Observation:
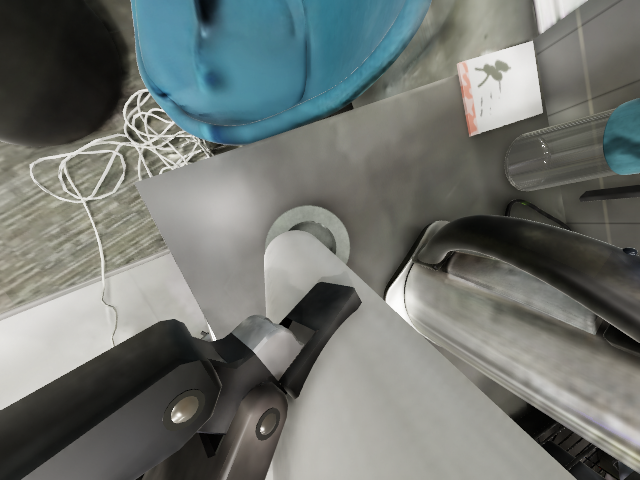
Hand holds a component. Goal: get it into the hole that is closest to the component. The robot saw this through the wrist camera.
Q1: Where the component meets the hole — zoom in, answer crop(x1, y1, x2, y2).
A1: crop(130, 160, 440, 470)
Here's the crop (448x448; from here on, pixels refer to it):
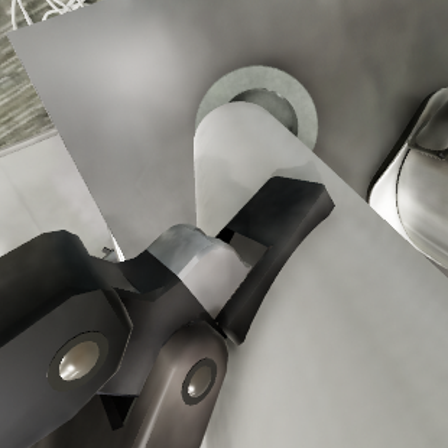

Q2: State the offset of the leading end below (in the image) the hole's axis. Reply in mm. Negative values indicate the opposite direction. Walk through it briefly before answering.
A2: Leading end at [238, 143], hole at [259, 128]
Gap along the axis ≈ 17.6 mm
Pushed straight in, it lands at [236, 139]
Its miss has a component of 10.4 px down in the image
Scale that way ≈ 1.21 px/mm
Offset = 10.4 / 1.21 = 8.6 mm
Answer: 8.6

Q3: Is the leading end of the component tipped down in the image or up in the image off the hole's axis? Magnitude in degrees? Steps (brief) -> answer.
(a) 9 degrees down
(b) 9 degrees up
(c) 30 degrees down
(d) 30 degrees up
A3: Leading end at [238, 143]
50 mm back along its center line: [252, 173]
If it were straight, that would be at [246, 160]
The difference has a component of 13.8 px down in the image
At about 1.69 px/mm, that's 13.8 / 1.69 = 8.2 mm
Its rear end leans asin(8.2 / 50) = 9° that way, so its leading end points up in the image
Answer: b

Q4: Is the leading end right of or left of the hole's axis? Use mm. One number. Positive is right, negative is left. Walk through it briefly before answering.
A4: Leading end at [238, 143], hole at [259, 128]
Gap along the axis ≈ 17.6 mm
Pushed straight in, it lands at [236, 139]
Its miss has a component of 22.7 px left
Scale that way ≈ 1.23 px/mm
Offset = 22.7 / 1.23 = 18.5 mm
Answer: -18.5

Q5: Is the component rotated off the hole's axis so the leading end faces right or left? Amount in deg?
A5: left, 4 degrees

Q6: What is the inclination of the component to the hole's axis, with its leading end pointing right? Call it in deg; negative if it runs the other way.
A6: -4

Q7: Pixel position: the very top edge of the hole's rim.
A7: [259, 87]

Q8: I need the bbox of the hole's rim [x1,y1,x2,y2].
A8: [218, 88, 298, 167]

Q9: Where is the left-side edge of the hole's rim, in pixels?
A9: [218, 129]

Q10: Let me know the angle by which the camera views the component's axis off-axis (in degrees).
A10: 22 degrees

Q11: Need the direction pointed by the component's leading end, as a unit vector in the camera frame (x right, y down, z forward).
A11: [-0.28, -0.25, 0.93]

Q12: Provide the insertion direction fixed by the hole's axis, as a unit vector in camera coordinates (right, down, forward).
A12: [-0.21, -0.09, 0.97]
